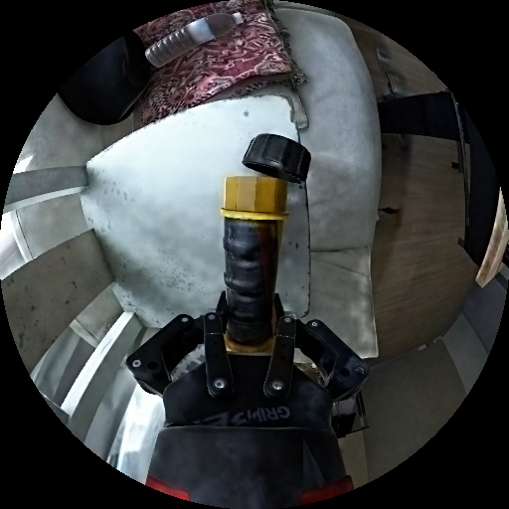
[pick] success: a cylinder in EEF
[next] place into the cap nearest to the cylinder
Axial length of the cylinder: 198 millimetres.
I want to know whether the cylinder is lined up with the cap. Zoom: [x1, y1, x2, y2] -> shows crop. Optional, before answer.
[110, 90, 370, 350]
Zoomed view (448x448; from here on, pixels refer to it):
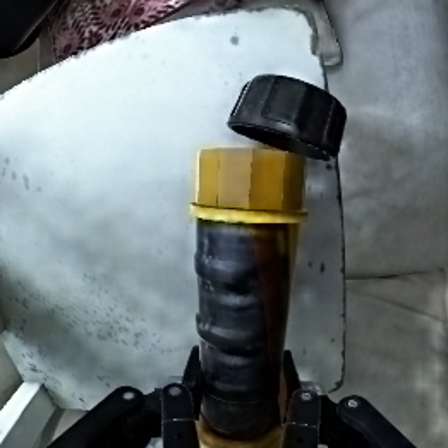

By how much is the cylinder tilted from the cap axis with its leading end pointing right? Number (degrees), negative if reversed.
-15

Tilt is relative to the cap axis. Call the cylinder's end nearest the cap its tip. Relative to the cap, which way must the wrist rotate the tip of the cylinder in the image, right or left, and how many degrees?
Right, 15 degrees

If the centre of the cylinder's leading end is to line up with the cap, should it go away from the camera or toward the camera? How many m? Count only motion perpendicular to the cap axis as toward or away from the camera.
Can't tell exactly from this view: somewhere between 0.0080 m toward and 0.0160 m away. A closer look or another angle would help.
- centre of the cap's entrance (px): [281, 143]
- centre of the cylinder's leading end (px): [252, 154]
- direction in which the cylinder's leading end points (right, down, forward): [0.06, -0.94, -0.33]
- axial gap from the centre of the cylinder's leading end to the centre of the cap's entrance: 0.0101 m
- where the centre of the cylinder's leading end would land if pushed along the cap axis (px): [260, 132]
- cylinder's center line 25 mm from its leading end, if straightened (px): [234, 210]
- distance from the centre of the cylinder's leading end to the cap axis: 0.0161 m
